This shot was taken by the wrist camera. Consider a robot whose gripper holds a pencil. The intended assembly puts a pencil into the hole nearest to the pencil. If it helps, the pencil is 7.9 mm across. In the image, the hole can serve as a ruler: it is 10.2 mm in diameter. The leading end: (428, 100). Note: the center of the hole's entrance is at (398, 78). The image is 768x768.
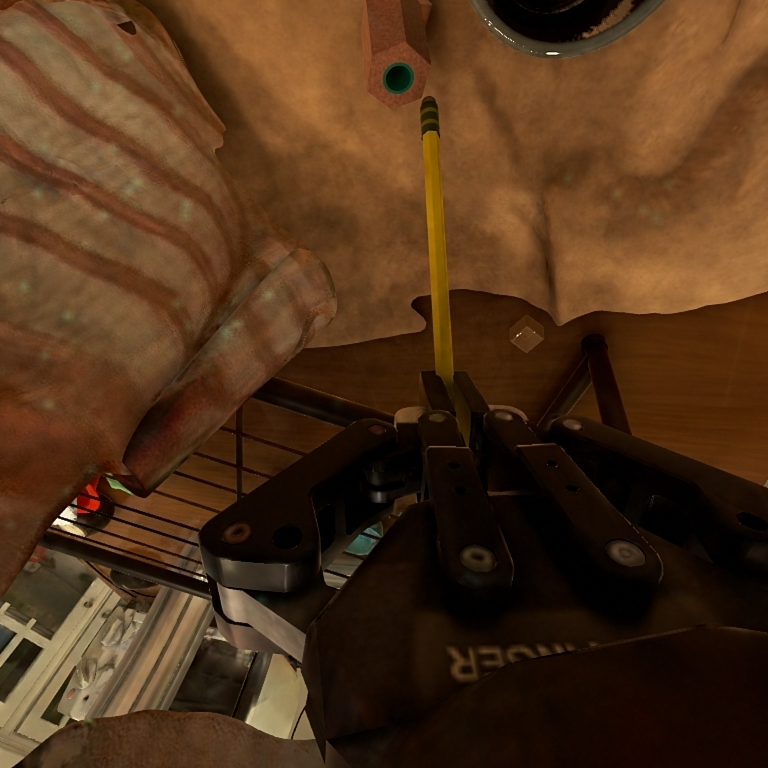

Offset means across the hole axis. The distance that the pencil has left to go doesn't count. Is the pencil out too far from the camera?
Yes

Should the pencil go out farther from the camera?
No
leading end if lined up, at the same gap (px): (398, 79)
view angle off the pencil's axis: 47°
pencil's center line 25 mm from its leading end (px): (431, 152)
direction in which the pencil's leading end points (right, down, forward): [-0.03, -0.98, 0.18]

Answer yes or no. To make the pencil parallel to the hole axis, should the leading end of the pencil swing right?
no
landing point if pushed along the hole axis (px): (428, 100)
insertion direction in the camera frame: [-0.08, -0.94, 0.34]
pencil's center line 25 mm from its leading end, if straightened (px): (435, 144)

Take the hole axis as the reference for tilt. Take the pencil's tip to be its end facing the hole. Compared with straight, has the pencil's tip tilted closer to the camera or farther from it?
Closer to the camera.

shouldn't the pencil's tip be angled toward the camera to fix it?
no
